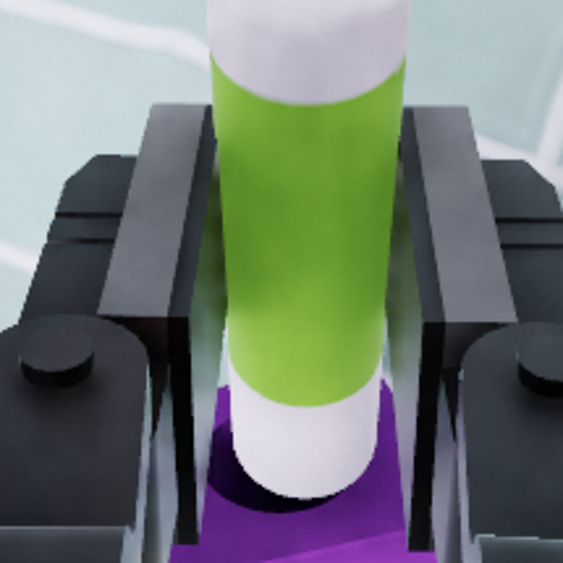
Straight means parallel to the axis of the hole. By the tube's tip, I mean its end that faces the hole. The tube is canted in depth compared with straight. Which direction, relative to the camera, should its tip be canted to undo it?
Toward the camera
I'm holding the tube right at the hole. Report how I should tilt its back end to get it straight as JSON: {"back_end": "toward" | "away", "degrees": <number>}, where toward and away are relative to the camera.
{"back_end": "away", "degrees": 17}
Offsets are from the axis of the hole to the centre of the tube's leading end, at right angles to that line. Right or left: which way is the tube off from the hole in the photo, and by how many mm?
Right, 3 mm
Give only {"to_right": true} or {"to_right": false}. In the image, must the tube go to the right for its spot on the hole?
{"to_right": false}
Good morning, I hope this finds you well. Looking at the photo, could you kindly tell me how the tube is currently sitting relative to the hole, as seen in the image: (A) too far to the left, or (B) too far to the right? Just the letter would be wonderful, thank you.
B
